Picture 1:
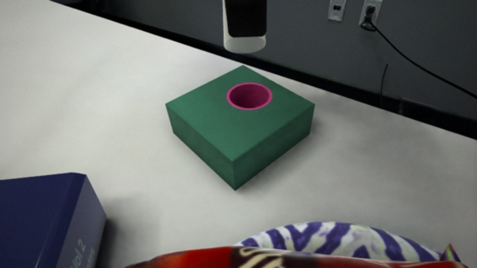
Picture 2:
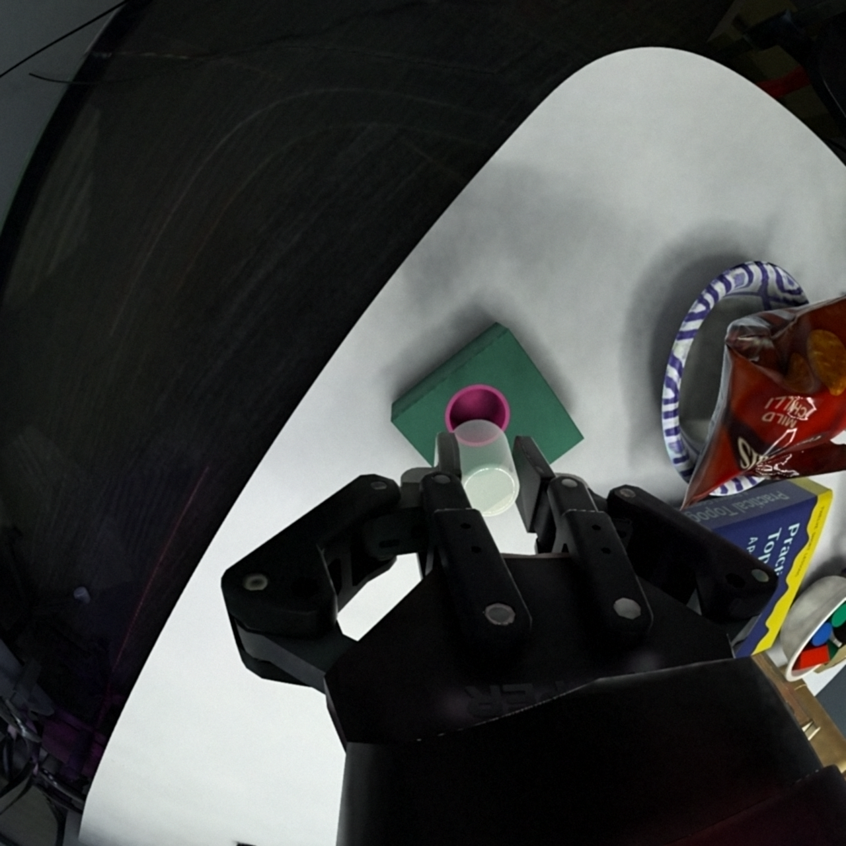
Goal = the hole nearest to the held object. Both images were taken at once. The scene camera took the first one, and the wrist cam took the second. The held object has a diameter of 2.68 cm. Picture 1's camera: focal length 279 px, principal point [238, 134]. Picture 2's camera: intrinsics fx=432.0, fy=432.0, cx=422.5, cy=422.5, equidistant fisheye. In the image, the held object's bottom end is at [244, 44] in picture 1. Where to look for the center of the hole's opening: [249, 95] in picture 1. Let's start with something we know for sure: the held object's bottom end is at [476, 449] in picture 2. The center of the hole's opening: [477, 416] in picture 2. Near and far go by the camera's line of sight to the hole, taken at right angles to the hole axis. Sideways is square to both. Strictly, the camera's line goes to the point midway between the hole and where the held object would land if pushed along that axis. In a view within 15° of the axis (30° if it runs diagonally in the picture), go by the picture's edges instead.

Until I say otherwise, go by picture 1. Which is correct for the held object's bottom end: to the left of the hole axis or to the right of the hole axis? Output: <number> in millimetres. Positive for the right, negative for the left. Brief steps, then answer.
Leading end at [244, 44], hole at [249, 95]
Gap along the axis ≈ 36.0 mm
Pushed straight in, it lands at [246, 90]
Its miss has a component of 3.1 px to the left
Scale that way ≈ 1.38 px/mm
Offset = 3.1 / 1.38 = 2.2 mm
Final answer: -2.2

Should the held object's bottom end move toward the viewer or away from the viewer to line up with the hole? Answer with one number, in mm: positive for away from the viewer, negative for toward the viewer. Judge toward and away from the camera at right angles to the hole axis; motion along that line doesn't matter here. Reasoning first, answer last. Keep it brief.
Picture 1: leading end at [244, 44], hole at [249, 95]
Picture 2: leading end at [476, 449], hole at [477, 416]
Let g be the gap along the axis, d the offset away from picture 1's camera, and s the offset to the right in picture 1
s ≈ -2.3 mm
In picture 1 it looks 32.8 mm out along the axis: 0.81 g + 0.59 d = 32.8
In picture 2 it looks -6.7 mm across the axis (right is positive): -0.86 d + 0.52 s = -6.7
Solving: g = 35.8 mm, d = 6.4 mm
Final answer: -6.4

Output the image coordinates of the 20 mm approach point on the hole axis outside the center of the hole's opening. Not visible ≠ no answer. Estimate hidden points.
[248, 71]

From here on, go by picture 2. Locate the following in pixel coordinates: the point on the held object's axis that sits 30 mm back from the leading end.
[487, 484]

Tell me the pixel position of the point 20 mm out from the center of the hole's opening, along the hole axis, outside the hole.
[485, 430]

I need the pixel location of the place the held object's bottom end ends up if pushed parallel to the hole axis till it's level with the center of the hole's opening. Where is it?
[464, 420]

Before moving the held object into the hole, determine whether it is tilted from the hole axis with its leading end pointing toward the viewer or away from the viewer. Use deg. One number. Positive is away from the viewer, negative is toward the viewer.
0
